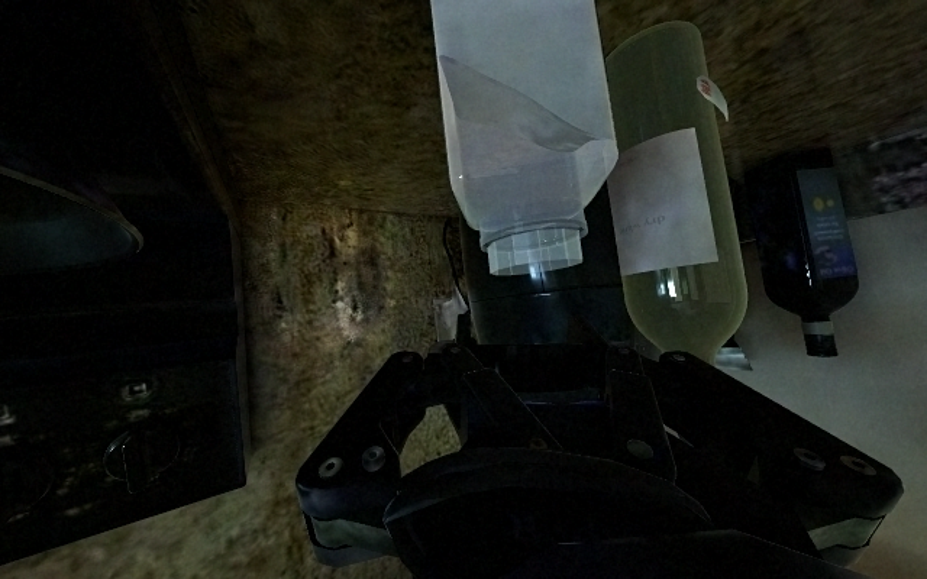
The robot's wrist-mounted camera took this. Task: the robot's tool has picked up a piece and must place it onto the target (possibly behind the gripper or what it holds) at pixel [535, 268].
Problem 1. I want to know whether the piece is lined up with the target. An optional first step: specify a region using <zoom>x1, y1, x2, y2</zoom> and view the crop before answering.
<zoom>340, 150, 600, 410</zoom>
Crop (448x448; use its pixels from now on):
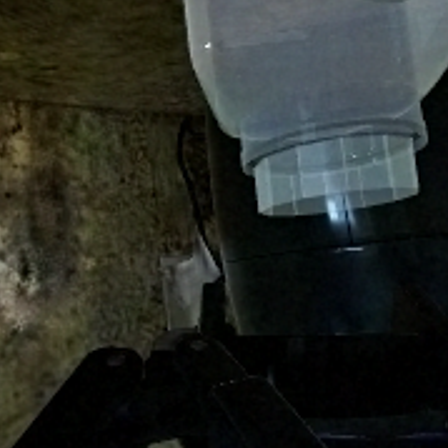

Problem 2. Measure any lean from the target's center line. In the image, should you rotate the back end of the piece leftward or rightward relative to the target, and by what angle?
Rightward, 3.6°

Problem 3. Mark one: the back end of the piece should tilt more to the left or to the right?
right

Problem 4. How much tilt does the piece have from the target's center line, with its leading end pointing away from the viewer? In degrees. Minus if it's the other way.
8.3

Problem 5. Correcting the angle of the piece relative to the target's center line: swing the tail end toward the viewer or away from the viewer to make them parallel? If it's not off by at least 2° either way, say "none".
away

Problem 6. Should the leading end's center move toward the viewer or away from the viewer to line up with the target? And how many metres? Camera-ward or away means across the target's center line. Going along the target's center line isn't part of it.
Unclear from this view: probably between 0.0030 m away and 0.0290 m away. A closer look or another angle would help.
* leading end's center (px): x=318, y=336
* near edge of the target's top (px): x=339, y=192
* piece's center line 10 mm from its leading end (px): x=320, y=371
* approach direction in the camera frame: [-0.11, -0.99, 0.08]
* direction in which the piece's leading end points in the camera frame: [-0.01, -0.98, 0.20]
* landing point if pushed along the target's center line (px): x=301, y=204
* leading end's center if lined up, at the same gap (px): x=353, y=328
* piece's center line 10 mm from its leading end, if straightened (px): x=322, y=370
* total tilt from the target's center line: 9.1°
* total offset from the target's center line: 0.0147 m
